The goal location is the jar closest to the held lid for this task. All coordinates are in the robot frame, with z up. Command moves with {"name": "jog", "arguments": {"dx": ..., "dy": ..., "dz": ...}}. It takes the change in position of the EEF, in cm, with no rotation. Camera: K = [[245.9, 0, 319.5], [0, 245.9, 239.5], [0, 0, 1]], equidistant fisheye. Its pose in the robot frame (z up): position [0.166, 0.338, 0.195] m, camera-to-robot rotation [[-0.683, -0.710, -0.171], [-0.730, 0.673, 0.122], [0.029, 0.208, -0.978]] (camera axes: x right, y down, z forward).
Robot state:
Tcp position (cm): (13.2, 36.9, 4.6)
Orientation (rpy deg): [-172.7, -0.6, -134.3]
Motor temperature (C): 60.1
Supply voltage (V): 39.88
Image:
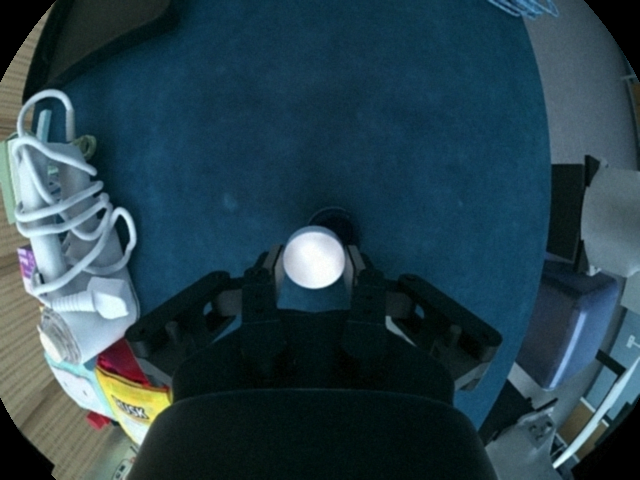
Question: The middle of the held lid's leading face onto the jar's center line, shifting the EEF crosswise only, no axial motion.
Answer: {"name": "jog", "arguments": {"dx": -0.3, "dy": -1.7, "dz": 0.0}}
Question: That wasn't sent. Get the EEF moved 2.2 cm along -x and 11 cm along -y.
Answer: {"name": "jog", "arguments": {"dx": -2.2, "dy": -11.0, "dz": 0.0}}
